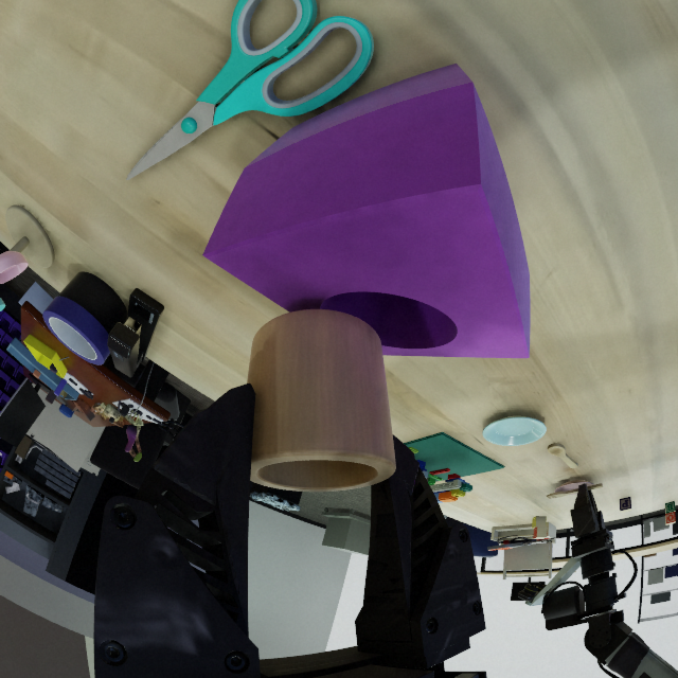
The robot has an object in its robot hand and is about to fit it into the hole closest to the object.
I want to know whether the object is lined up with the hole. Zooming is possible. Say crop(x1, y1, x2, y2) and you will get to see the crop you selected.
crop(130, 120, 550, 540)
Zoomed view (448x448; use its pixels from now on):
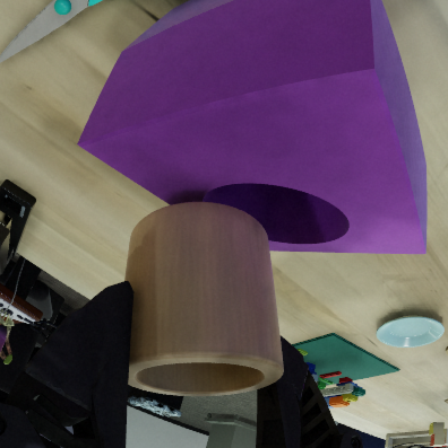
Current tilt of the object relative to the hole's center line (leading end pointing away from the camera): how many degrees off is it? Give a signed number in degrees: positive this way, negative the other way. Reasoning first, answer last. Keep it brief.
If it were straight, the object would be seen about 76° from end-on
It's seen about 55° from end-on
Its rear end leans 76 - 55 = 21° towards the camera, so its leading end points away from the camera
Answer: 21
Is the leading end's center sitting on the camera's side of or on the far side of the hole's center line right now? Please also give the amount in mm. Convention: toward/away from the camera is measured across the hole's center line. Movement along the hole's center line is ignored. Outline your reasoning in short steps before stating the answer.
Leading end at [199, 246], hole at [274, 218]
Gap along the axis ≈ 15.7 mm
Pushed straight in, it lands at [207, 212]
Its miss has a component of 8.8 px away from the camera
Scale that way ≈ 0.83 px/mm
Offset = 8.8 / 0.83 = 10.6 mm
Answer: 10.6 mm to the far side
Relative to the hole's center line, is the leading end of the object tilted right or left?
left
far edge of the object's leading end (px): [201, 280]
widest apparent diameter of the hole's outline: 149 px
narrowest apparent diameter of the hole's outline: 55 px
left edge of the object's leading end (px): [130, 244]
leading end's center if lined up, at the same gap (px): [268, 255]
